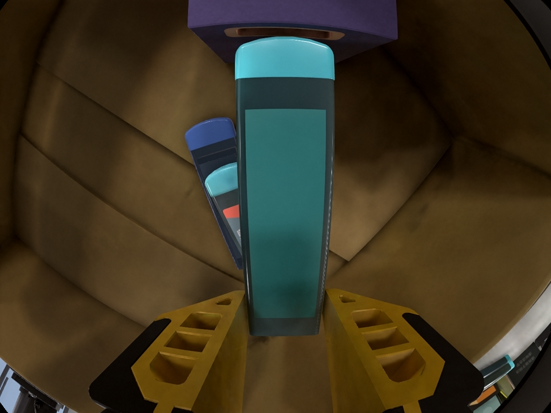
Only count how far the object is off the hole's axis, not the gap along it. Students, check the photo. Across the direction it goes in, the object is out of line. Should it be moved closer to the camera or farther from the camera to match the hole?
Farther
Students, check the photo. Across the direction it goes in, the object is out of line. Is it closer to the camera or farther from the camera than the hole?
Closer
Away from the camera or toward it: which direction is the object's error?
Toward the camera.
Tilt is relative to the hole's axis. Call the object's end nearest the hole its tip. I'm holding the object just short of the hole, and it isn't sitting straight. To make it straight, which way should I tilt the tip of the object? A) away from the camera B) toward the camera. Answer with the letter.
B
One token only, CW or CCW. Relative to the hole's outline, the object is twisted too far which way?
CCW
